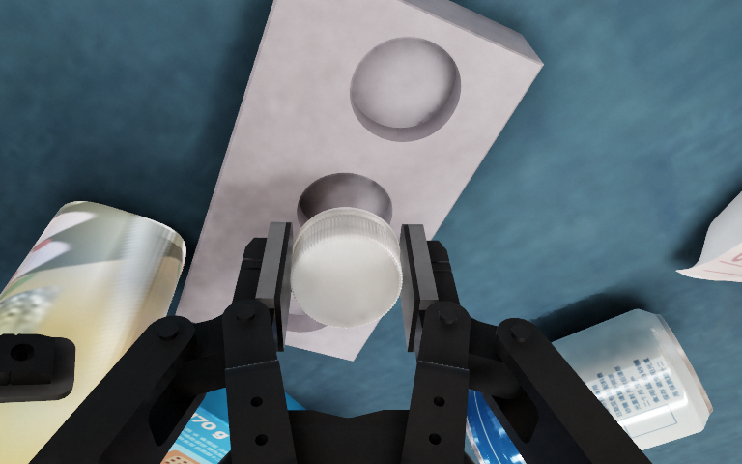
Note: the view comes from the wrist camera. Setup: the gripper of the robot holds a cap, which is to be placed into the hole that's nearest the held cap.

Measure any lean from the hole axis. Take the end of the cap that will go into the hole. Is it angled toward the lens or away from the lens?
Away from the lens
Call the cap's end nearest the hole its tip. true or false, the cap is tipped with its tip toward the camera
false
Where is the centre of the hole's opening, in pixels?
[344, 213]
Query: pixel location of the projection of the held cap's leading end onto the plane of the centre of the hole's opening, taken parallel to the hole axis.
[345, 201]
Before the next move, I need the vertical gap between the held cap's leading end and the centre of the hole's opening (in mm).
31.9 mm
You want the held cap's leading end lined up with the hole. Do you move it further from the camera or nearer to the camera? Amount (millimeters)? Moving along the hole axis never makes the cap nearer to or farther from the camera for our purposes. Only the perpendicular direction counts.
Further, 5.7 mm
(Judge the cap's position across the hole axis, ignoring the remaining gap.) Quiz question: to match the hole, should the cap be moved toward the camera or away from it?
Away from it
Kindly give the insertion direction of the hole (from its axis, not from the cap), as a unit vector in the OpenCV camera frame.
[-0.04, -0.62, 0.78]
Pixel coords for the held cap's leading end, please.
[346, 255]
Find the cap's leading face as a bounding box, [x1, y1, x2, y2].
[292, 207, 399, 300]
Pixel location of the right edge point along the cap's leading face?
[400, 255]
